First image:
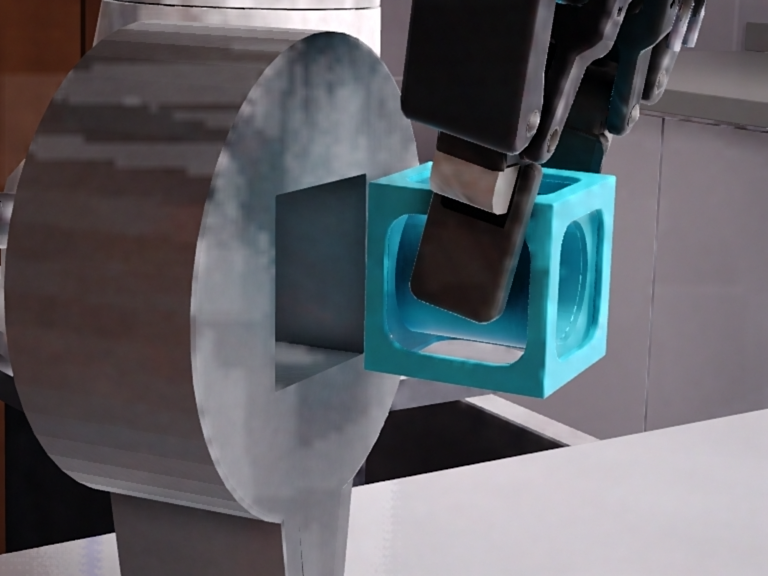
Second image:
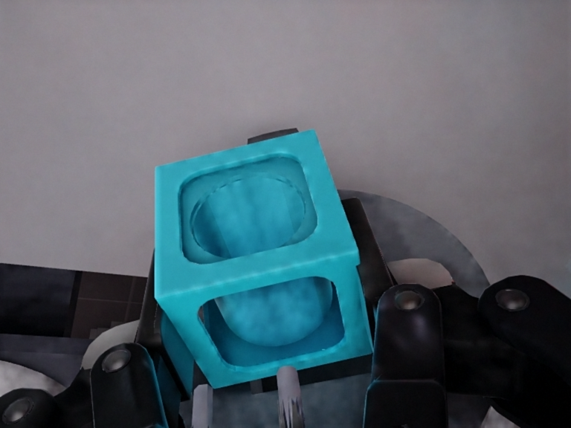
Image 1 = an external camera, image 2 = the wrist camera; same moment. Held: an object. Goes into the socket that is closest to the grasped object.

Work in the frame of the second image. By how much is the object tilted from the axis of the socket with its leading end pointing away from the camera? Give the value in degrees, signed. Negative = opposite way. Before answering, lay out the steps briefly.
If it were straight, the object would be seen about 34° from end-on
It's seen about 35° from end-on
Its tail end leans 35 - 34 = 1° away from the camera, so its leading end points towards the camera
Answer: -1

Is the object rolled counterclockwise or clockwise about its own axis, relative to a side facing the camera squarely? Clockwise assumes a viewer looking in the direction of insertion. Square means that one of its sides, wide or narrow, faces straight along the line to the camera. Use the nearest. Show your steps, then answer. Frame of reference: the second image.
Across its leading end, its midline runs from (207, 323) to (351, 286)
Square to the camera, that would run from (208, 330) to (348, 280)
So it's rolled about 7° clockwise
Answer: Clockwise

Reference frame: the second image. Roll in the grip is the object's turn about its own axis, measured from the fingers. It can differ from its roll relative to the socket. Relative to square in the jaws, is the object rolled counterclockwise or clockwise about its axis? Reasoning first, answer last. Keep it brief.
Across its leading end, its midline runs from (207, 323) to (351, 286)
Square in the fingers, that would run from (207, 321) to (351, 289)
So it's rolled about 2° counterclockwise
Answer: Counterclockwise

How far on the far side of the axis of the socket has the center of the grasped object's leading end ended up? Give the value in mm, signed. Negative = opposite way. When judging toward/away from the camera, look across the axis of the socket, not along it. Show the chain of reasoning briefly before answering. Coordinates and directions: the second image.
The second image: leading end at (279, 305), socket at (312, 315)
The first image: leading end at (404, 260), socket at (322, 278)
Let g be the gap along the axis, d the offset away from the second image's camera, and s the offset to the right in the second image
s ≈ -9.2 mm
In the second image it looks 5.2 mm out along the axis: 0.53 g + 0.85 d + 0.04 s = 5.2
In the first image it looks 19.0 mm out along the axis: 0.89 g + 0.14 d - 0.43 s = 19.0
Solving: g = 17.6 mm, d = -4.4 mm
Answer: -4.4

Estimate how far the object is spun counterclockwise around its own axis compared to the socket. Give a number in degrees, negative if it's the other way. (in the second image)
1
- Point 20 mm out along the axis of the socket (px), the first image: (397, 288)
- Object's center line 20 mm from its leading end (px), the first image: (481, 270)
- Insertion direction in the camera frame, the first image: [-0.90, -0.11, 0.42]
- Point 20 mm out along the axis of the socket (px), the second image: (304, 281)
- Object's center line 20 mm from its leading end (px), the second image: (265, 265)
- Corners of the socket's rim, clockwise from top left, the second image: (237, 273), (362, 245), (402, 366), (251, 399)
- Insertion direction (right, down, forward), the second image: [0.16, 0.66, 0.73]
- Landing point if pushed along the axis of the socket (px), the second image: (288, 334)
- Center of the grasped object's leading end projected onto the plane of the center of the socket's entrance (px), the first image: (339, 252)
